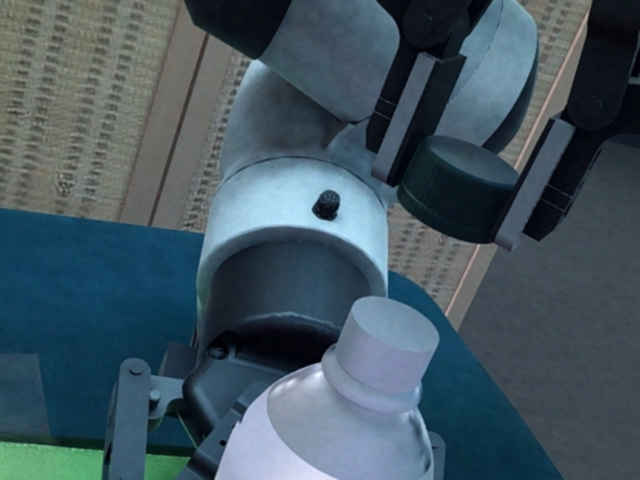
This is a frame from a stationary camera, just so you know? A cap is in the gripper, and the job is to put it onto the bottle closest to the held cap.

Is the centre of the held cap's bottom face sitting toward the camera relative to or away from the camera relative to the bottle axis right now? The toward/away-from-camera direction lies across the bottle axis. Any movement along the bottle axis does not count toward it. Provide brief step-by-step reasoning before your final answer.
Leading end at (447, 214), bottle at (396, 322)
Gap along the axis ≈ 34.4 mm
Pushed straight on, it lands at (402, 314)
Its miss has a component of 10.4 px away from the camera
Scale that way ≈ 1.56 px/mm
Offset = 10.4 / 1.56 = 6.7 mm
Final answer: Away
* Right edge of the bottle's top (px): (439, 342)
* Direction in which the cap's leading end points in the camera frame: [-0.34, 0.84, 0.42]
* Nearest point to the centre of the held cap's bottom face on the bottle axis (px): (441, 221)
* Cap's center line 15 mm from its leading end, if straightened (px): (469, 167)
